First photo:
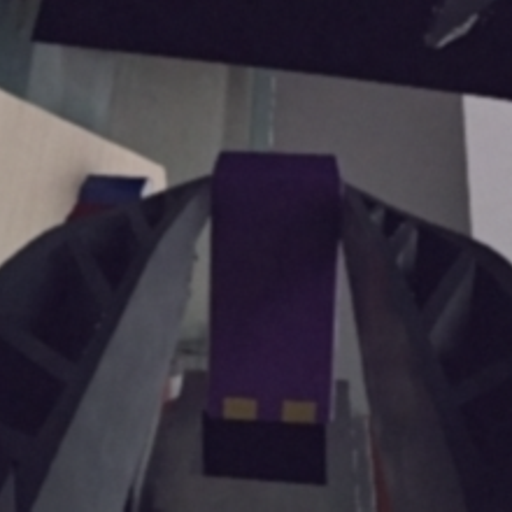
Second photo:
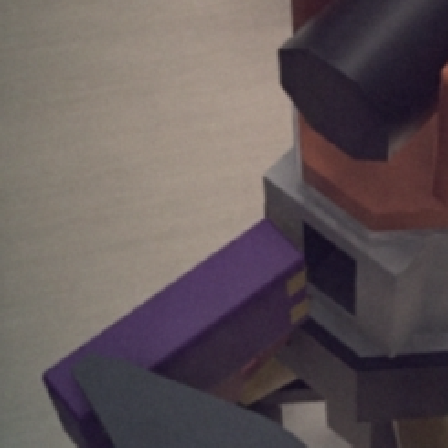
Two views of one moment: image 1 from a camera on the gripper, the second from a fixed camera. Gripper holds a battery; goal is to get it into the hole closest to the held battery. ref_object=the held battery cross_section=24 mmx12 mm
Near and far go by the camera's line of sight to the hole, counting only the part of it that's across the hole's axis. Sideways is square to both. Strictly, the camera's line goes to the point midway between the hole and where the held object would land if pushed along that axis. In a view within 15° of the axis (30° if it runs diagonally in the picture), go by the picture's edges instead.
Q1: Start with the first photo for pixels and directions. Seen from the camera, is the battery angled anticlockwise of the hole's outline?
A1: Yes
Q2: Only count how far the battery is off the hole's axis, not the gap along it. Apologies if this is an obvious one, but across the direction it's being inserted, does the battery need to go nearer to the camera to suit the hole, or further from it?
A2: nearer
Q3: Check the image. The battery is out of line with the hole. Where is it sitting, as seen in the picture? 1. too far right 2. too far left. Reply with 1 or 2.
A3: 1
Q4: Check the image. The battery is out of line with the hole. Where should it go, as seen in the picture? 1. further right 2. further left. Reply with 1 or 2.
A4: 2
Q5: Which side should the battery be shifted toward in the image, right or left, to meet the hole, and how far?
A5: Left, 2 mm
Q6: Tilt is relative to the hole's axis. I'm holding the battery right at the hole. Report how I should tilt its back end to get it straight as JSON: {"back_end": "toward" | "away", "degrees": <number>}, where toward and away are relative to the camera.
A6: {"back_end": "toward", "degrees": 9}
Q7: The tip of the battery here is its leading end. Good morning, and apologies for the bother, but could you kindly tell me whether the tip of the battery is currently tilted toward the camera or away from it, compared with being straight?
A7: Toward
